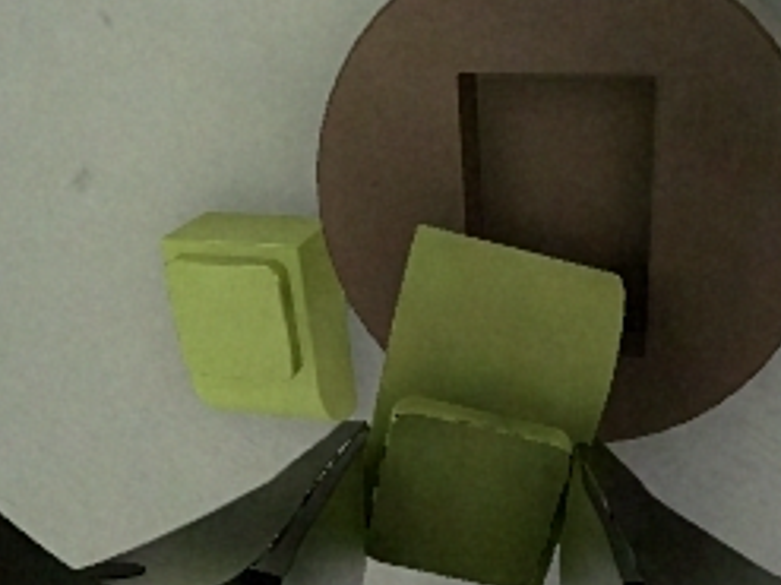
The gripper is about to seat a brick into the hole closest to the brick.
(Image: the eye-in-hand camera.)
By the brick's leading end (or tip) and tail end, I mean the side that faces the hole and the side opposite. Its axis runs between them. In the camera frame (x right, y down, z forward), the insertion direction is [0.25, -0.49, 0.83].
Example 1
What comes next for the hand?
Swing the brick's tail end 14.2° left and 3.3° down in the image, pivoting on its leading end. Roll it 16.1° counterclockwise, as seen from its tail end. Shift the brick 0.62 cm right and 2.04 cm up in the image. Then guide it straight in.

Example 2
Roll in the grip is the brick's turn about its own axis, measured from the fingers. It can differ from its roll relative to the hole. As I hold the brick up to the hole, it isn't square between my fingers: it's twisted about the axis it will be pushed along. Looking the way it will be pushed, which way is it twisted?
Clockwise

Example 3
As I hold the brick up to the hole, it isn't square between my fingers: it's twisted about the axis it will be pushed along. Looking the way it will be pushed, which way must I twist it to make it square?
Counterclockwise

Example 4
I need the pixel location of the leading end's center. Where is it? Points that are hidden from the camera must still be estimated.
[483, 388]

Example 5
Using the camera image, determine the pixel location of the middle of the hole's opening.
[555, 222]

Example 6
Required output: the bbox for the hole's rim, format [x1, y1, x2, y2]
[456, 72, 657, 357]

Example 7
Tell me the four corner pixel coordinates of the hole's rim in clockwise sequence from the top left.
[456, 72], [657, 74], [645, 357], [472, 343]

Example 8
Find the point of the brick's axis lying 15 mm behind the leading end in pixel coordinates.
[480, 430]

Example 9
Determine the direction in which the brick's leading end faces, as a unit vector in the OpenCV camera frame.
[0.01, -0.46, 0.89]

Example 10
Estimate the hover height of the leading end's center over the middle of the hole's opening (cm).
2.48

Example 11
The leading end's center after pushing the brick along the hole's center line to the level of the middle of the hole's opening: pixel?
[519, 326]

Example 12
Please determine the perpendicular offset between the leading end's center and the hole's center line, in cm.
2.13
